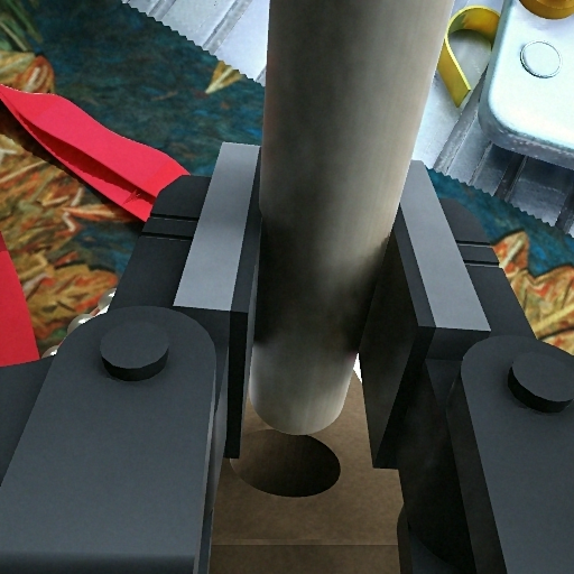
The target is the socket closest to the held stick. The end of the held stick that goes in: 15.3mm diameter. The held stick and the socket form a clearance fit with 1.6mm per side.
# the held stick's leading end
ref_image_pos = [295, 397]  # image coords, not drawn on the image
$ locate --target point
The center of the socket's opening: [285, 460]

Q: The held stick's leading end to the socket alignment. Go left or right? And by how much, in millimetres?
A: 0 mm
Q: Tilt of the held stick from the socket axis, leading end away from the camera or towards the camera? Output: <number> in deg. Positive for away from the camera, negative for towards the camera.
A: +26
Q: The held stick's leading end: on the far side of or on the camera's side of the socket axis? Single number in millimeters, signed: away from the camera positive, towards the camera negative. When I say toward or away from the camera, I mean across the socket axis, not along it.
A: 0
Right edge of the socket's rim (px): [340, 469]
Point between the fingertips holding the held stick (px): [314, 235]
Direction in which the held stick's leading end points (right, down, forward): [-0.09, 0.73, 0.68]
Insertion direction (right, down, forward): [-0.14, 0.94, 0.30]
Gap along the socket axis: 12 mm
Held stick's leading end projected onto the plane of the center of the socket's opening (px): [285, 461]
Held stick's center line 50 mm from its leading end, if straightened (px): [349, 64]
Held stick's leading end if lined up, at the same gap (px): [295, 396]
